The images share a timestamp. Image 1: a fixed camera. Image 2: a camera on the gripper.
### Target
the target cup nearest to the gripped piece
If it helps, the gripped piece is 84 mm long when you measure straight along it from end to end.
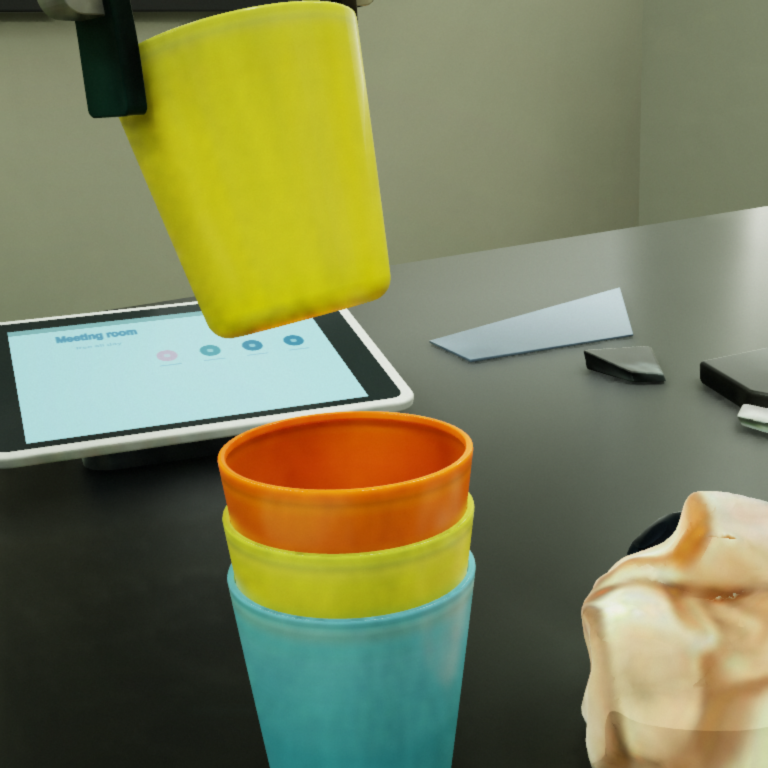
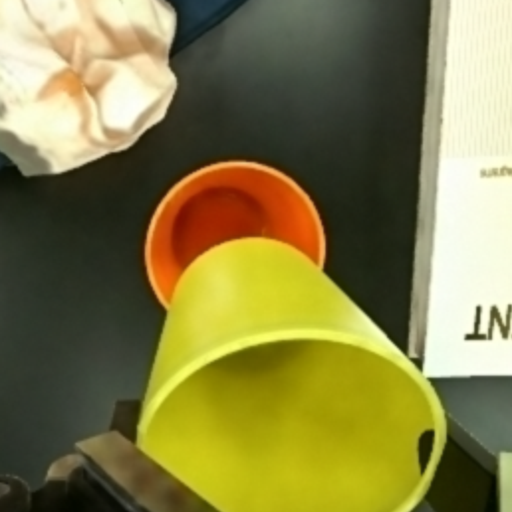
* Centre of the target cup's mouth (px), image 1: (345,446)
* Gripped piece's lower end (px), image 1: (304,319)
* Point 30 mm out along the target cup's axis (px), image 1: (340,351)
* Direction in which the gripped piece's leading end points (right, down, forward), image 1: [0.26, 0.96, 0.06]
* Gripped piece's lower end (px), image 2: (246,303)
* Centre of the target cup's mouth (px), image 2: (234,253)
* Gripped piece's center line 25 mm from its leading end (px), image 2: (255,338)
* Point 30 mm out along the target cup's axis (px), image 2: (242,262)
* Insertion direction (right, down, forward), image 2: [0.03, -0.23, 0.97]
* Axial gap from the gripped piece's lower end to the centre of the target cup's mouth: 38.3 mm
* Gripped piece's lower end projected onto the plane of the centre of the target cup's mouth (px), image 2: (236,286)
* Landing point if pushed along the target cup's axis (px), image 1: (311,439)
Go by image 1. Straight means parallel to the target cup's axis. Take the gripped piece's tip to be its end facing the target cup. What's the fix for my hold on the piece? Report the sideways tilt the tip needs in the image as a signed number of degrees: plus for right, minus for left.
-12°
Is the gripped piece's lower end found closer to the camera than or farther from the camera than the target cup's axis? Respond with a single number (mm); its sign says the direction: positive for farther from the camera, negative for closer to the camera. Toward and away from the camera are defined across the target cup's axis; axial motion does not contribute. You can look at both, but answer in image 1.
9.8
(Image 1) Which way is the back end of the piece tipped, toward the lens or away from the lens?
Away from the lens
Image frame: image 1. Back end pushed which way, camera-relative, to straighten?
Toward the camera.
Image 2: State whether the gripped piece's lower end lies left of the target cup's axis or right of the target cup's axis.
Right
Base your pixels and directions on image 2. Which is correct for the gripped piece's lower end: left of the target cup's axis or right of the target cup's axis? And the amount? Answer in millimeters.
1.2 mm right
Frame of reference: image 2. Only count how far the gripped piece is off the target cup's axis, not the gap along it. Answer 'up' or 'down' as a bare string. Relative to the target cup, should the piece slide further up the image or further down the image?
up
